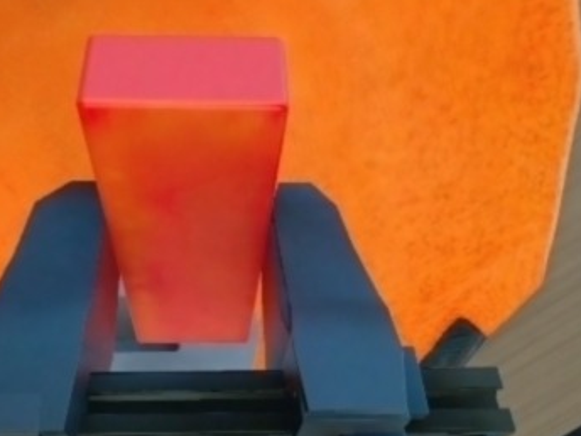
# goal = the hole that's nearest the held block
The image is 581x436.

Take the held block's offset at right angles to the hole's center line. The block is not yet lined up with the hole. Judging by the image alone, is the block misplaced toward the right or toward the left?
Toward the right
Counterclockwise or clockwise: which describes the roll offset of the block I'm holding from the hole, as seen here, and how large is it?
Clockwise, 4°.
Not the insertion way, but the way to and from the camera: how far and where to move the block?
8.9 mm farther from the camera
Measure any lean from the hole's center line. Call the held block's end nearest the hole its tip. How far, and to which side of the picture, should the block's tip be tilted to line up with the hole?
4° to the left
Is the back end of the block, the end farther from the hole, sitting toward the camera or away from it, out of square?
Toward the camera
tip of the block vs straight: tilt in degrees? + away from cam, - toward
+4°
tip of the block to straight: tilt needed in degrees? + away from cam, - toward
-4°
